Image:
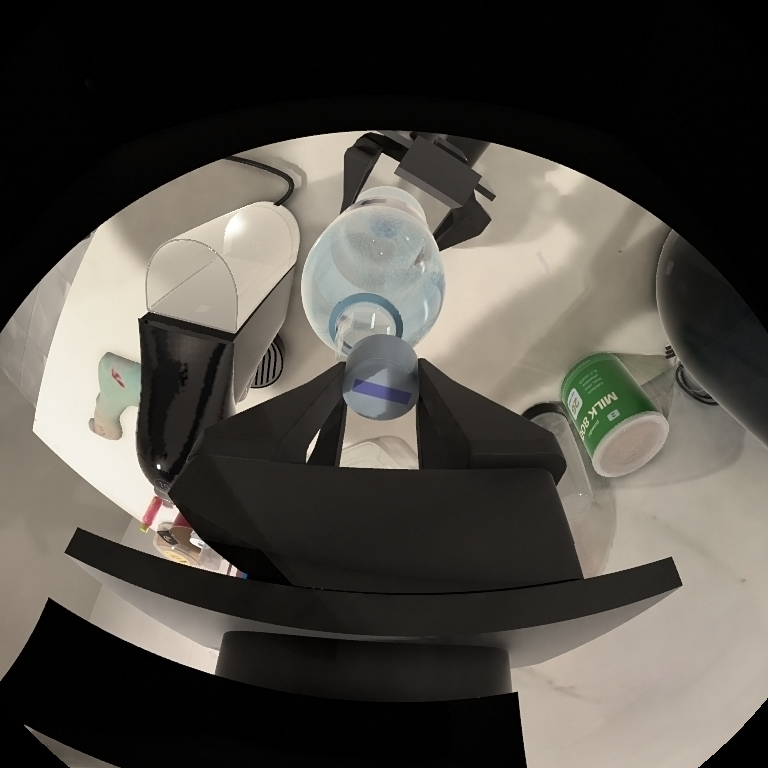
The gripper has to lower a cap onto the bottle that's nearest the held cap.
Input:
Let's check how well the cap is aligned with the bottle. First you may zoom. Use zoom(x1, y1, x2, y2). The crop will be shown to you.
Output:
zoom(330, 270, 490, 430)
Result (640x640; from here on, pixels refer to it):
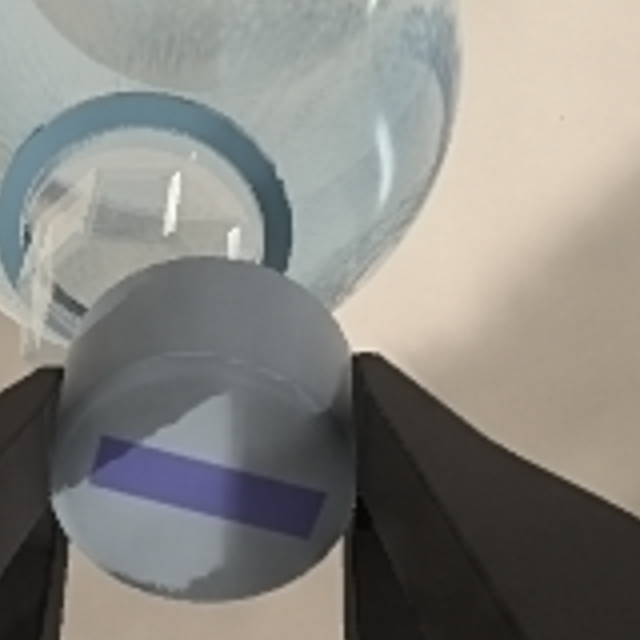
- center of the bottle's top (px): (125, 325)
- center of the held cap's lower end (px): (209, 385)
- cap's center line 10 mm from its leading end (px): (205, 444)
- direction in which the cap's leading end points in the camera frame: [0.04, -0.58, 0.81]
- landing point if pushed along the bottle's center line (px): (210, 369)

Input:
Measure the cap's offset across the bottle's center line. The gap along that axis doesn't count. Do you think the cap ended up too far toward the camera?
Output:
No
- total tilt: 1°
